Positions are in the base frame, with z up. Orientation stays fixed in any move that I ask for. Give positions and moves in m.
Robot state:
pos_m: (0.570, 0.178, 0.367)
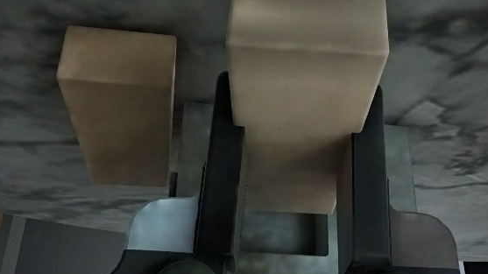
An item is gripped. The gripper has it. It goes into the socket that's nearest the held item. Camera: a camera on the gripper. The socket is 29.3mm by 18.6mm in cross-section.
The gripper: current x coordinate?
0.570
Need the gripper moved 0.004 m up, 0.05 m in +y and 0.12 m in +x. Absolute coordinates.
(0.690, 0.228, 0.371)
